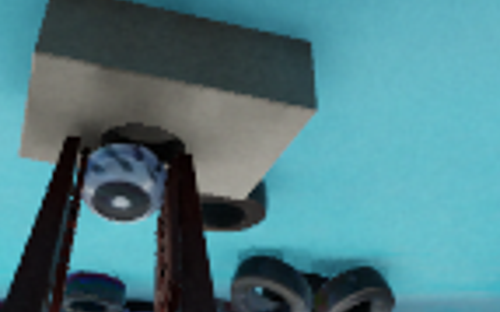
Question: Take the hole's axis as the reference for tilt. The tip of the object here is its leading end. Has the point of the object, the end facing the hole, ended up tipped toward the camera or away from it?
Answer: Away from it

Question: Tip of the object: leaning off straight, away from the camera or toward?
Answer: Away

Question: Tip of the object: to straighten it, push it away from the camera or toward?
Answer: Toward

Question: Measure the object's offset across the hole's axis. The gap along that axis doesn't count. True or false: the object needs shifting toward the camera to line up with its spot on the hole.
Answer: True

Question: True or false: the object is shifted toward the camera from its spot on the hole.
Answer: False

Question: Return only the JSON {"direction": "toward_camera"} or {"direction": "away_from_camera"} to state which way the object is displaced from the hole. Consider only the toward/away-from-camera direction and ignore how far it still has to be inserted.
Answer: {"direction": "away_from_camera"}

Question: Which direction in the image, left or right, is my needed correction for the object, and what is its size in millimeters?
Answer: Right, 4 mm

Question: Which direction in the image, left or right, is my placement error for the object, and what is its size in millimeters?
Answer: Left, 4 mm

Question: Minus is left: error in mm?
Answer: -4 mm
